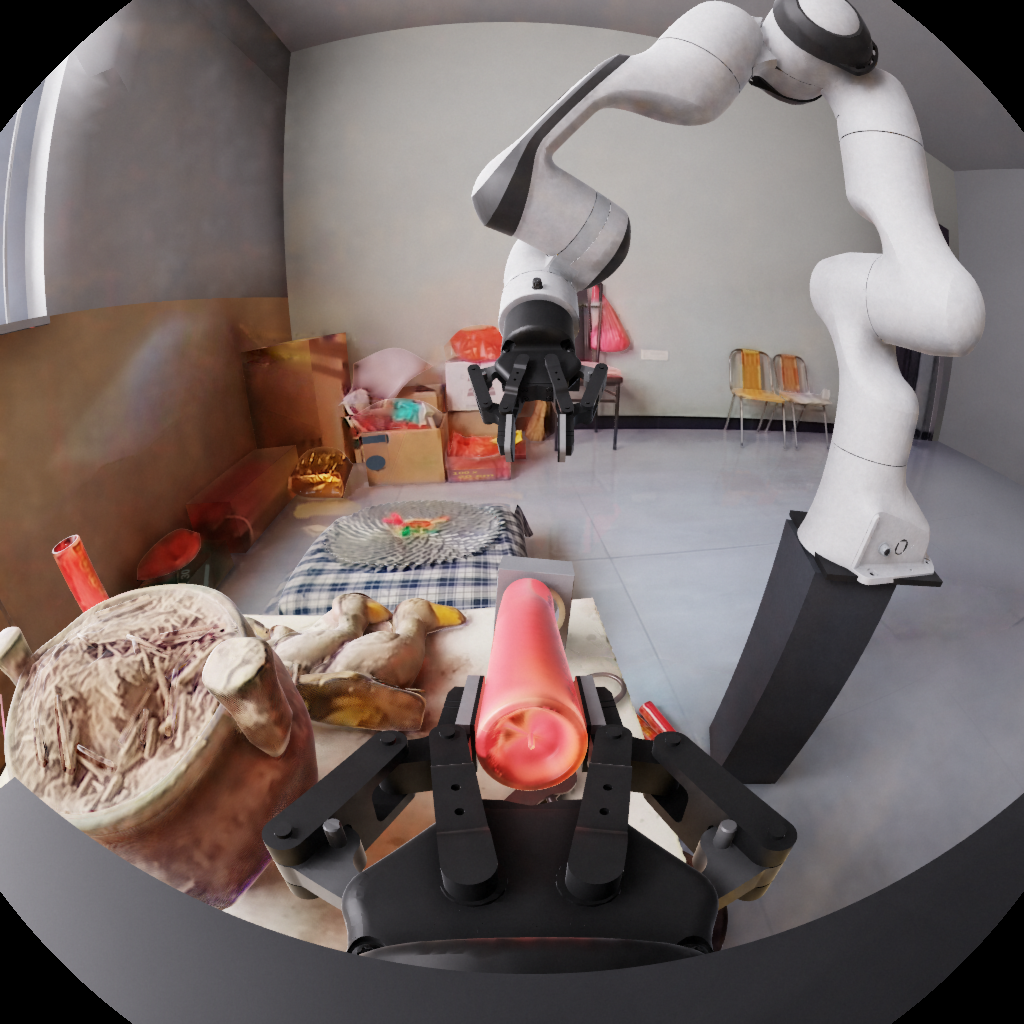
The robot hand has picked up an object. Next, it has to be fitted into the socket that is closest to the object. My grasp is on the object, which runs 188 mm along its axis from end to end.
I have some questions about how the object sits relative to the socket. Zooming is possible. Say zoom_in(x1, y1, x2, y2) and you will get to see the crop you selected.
zoom_in(430, 500, 620, 690)
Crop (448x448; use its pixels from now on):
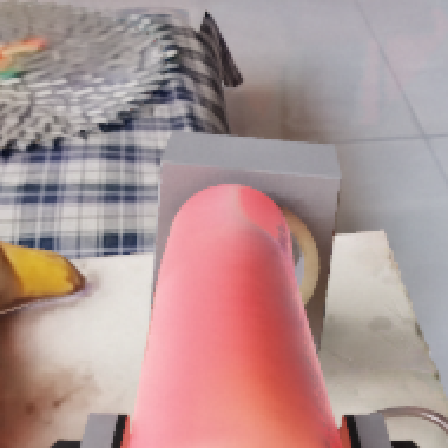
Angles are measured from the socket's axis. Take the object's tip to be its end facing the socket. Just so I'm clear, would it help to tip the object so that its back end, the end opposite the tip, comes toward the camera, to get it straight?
No
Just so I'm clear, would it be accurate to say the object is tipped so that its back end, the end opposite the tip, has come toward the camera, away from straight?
Yes
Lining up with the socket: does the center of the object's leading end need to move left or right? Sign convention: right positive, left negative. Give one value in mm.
4
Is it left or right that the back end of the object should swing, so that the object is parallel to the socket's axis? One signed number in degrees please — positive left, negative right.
3
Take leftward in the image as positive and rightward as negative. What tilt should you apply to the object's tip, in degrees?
-3°
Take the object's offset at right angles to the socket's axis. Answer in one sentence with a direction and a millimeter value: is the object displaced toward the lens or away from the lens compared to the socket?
It is displaced 10 mm toward the lens.
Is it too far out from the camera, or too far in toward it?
Too far in toward the camera, 10 mm.
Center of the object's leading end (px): (230, 241)
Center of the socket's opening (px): (242, 266)
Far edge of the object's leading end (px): (224, 298)
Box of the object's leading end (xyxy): [170, 183, 289, 296]
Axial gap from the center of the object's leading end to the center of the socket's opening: 4 mm
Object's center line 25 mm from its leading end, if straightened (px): (226, 271)
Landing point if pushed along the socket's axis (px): (230, 236)
